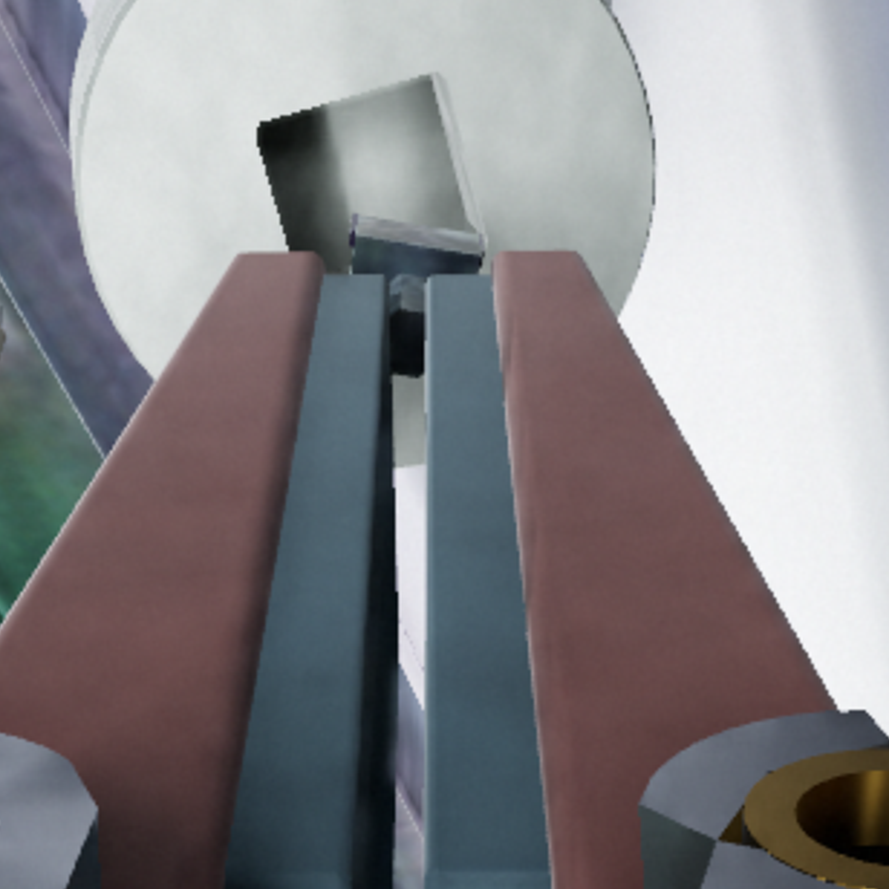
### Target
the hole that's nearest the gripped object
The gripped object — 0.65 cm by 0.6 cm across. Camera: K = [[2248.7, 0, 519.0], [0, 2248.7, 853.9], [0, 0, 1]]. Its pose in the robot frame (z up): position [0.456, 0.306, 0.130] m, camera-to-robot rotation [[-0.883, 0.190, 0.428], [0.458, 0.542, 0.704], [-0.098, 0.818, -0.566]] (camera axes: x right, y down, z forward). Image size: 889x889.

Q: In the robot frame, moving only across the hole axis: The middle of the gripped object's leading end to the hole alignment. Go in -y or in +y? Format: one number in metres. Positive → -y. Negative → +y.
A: 0.0029
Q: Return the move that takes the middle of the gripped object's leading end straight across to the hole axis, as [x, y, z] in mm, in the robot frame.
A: [-0.4, -2.9, -1.2]
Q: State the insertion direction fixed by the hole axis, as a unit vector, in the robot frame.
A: [0.46, 0.28, -0.84]
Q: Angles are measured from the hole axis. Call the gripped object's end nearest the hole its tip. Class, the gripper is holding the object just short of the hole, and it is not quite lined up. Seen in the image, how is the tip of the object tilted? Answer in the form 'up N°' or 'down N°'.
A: up 3.9°
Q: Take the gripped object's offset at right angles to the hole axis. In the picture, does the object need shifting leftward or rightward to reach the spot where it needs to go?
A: It needs shifting leftward.
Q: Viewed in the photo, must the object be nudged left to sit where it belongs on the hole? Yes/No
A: Yes
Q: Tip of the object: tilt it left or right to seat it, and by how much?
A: Left by 8.9°
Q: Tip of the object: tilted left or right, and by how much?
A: Right by 8.9°
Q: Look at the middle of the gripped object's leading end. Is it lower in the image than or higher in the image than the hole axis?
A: lower
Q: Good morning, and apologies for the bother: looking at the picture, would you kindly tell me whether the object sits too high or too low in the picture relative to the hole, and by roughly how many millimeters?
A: Too low, by 3.0 mm
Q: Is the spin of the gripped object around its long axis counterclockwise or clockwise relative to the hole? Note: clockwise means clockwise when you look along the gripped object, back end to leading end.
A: clockwise
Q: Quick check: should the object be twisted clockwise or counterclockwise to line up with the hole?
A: counterclockwise
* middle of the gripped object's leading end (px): (410, 275)
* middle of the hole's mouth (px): (374, 191)
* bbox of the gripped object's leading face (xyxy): [338, 212, 483, 336]
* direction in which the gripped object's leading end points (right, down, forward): [-0.04, -0.52, 0.85]
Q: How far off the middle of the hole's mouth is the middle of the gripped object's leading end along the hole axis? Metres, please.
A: Can't tell exactly from nearly end-on: roughly 0.0000 to 0.0100 m. A look from the side would settle it.
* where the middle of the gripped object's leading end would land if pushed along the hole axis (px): (392, 248)
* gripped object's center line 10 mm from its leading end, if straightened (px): (442, 324)
